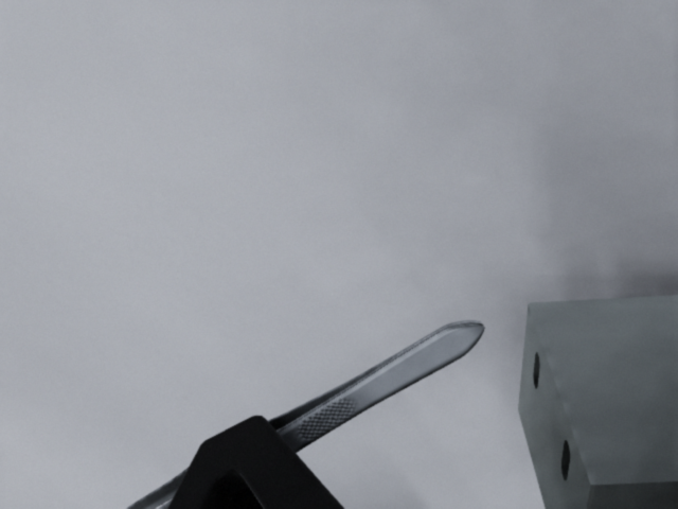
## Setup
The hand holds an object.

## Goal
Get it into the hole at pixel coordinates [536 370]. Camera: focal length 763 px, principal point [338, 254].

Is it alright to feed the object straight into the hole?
No. Swing the object's back end 26.4° toward the top of the picture and 5.6° to the near side, pivoting on its leading end. Move the object 9.6 mm toward the bottom of the picture. Then slide it straight in.
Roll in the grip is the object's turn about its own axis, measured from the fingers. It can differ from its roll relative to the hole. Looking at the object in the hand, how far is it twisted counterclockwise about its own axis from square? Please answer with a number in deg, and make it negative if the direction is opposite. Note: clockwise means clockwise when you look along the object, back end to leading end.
10.1
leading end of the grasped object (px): [482, 324]
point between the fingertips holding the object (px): [244, 444]
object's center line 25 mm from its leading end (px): [374, 385]
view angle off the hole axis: 77.8°
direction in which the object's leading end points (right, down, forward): [0.86, -0.50, -0.05]
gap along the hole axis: 9.9 mm
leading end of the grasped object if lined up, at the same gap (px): [486, 373]
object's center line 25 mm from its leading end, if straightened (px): [358, 330]
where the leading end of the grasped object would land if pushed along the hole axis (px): [532, 322]
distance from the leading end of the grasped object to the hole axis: 9.6 mm
